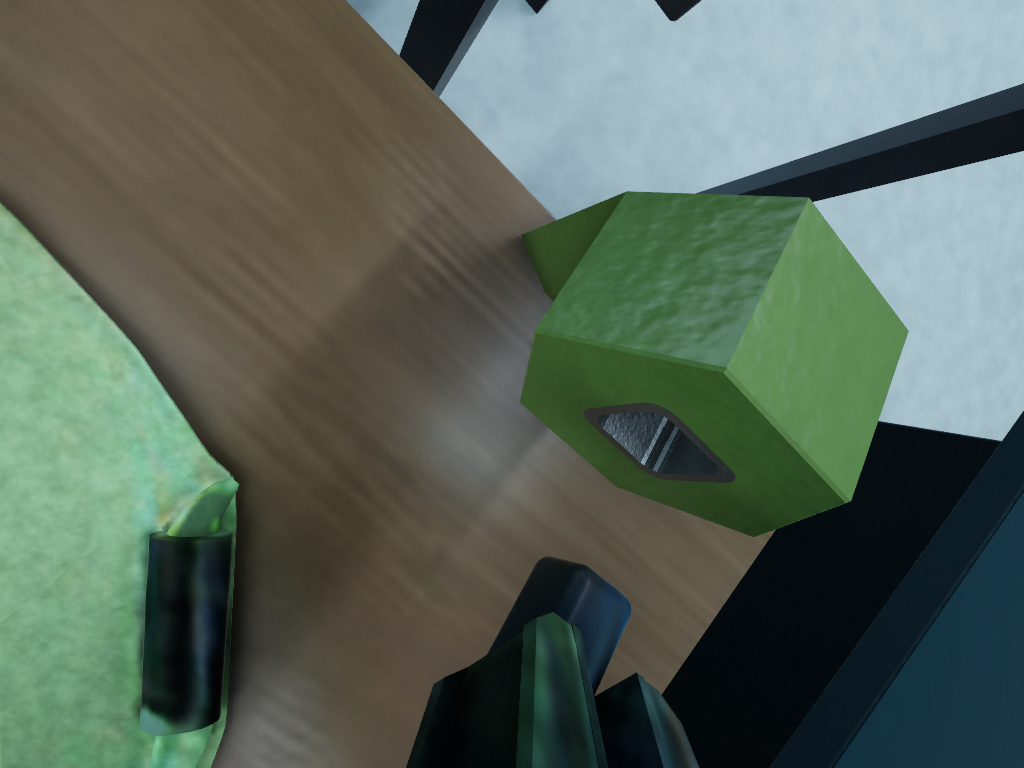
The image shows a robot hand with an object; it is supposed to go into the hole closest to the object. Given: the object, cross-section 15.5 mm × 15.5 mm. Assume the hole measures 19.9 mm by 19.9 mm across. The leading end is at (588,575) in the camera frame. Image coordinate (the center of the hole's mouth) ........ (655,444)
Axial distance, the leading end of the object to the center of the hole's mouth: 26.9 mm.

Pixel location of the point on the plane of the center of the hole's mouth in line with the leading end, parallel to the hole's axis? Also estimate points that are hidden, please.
(648,457)
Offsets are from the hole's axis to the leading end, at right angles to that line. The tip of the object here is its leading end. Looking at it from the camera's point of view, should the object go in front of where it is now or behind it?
front
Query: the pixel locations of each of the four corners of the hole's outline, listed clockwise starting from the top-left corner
(590,416), (659,409), (727,475), (652,473)
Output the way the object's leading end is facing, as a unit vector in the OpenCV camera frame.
[0.50, -0.77, 0.40]
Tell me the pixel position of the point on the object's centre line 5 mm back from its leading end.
(576,600)
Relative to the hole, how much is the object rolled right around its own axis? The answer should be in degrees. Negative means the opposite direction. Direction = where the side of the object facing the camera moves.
1
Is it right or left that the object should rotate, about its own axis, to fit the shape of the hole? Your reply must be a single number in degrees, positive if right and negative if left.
-1
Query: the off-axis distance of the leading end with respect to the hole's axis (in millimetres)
7.2 mm
